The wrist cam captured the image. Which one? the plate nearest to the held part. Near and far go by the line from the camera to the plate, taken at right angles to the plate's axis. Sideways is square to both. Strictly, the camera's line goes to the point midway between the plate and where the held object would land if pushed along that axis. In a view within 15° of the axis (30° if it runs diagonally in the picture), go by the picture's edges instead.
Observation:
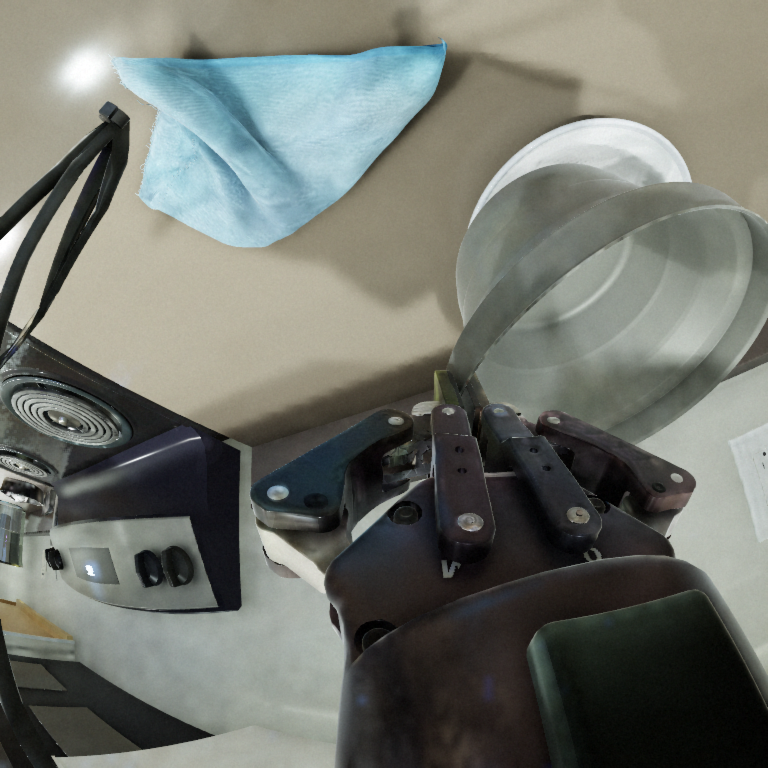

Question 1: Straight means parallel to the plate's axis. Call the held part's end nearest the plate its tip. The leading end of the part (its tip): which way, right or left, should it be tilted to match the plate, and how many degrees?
Right, 7°
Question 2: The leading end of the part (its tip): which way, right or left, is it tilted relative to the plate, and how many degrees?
Left, 7°
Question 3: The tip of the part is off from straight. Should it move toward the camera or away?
toward
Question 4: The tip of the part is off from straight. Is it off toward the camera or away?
away
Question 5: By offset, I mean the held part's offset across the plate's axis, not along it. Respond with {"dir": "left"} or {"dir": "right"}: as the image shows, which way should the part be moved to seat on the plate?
{"dir": "right"}
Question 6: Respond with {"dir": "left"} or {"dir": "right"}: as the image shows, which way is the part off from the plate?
{"dir": "left"}
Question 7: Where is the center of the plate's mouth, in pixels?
[591, 241]
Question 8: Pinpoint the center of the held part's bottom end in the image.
[550, 254]
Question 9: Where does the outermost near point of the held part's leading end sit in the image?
[499, 189]
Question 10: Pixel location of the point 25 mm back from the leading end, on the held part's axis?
[567, 276]
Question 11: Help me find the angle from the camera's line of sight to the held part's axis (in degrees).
46
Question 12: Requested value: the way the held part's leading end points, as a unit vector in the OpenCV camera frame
[-0.16, -0.78, 0.60]
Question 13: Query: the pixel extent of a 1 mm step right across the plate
1.2
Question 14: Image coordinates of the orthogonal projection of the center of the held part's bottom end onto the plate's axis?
[599, 252]
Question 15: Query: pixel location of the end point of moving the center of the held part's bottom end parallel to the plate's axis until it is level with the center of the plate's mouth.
[543, 243]
